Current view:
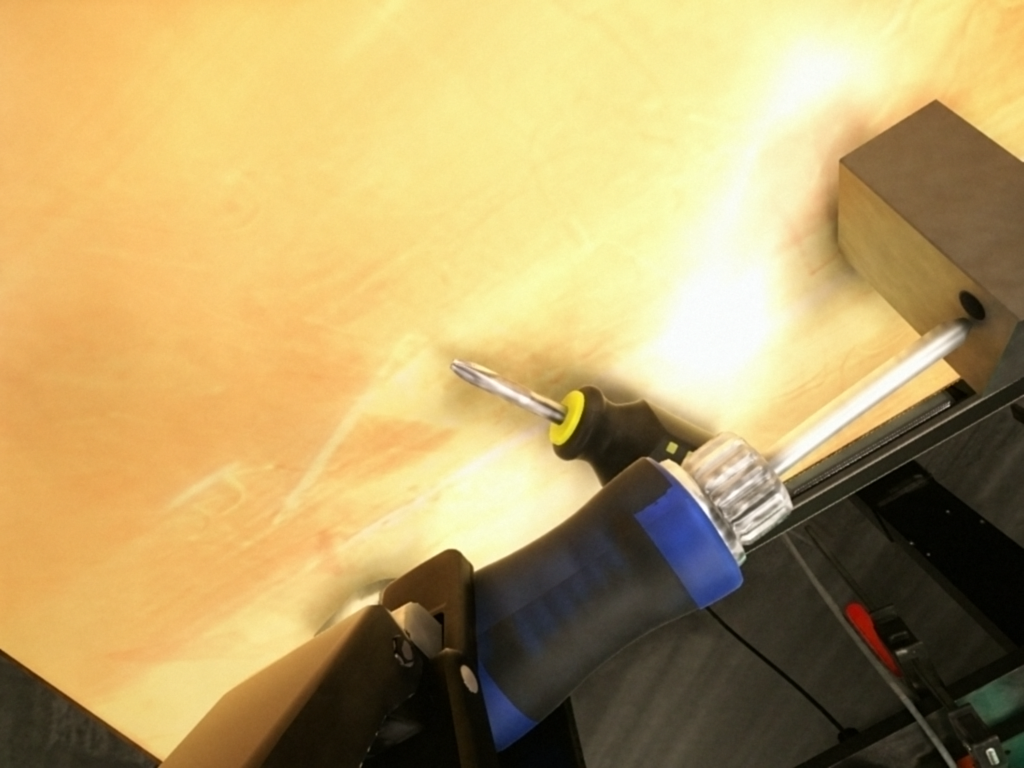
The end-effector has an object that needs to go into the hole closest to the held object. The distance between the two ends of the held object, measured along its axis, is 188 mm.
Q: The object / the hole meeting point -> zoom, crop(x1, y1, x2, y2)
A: crop(820, 210, 1020, 410)
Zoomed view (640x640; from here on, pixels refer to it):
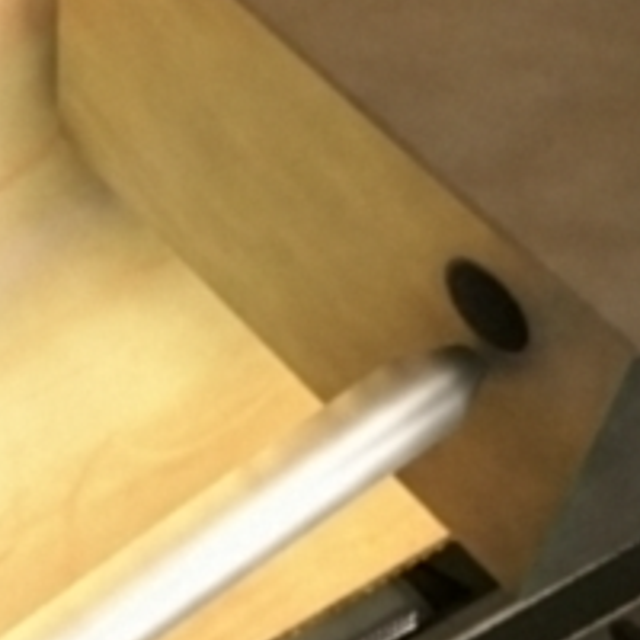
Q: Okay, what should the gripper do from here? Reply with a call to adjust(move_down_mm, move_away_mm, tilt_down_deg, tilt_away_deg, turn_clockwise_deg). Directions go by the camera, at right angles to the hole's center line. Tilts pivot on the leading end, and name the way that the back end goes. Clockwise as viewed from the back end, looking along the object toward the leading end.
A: adjust(-2.5, -6.4, -6, 7, 0)
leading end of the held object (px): [469, 361]
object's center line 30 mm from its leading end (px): [124, 602]
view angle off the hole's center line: 66 deg
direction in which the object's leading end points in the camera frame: [0.82, -0.58, -0.02]
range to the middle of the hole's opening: 17.8 cm
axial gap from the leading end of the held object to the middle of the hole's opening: 0 mm
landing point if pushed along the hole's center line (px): [474, 358]
